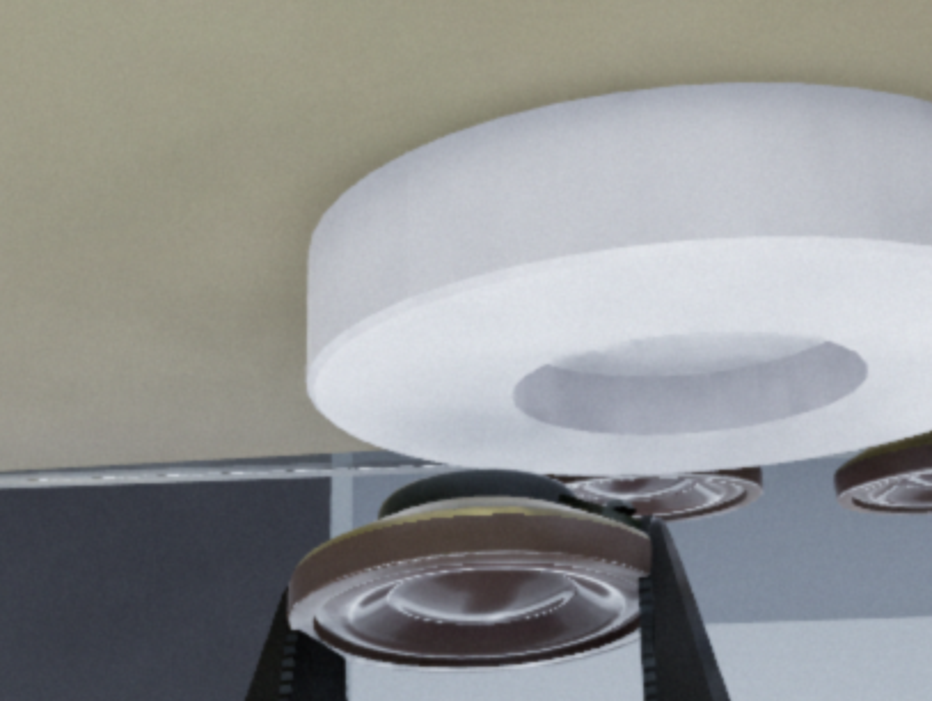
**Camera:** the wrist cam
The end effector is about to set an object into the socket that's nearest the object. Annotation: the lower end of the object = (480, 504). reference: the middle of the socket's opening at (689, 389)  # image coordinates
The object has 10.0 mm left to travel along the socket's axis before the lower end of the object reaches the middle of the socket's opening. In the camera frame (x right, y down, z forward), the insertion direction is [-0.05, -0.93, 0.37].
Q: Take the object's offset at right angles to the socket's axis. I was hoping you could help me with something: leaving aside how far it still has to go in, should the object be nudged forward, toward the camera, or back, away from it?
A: back
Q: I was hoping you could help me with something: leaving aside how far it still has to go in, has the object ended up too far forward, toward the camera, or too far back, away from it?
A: forward
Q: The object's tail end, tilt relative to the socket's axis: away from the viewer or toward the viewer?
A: toward
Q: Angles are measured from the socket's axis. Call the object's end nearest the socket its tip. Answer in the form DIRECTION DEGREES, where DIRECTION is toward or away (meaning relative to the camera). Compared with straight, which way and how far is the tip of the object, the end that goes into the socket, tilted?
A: away 10
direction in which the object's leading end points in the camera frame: [-0.06, -0.85, 0.52]
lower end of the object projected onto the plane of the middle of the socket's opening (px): (477, 396)
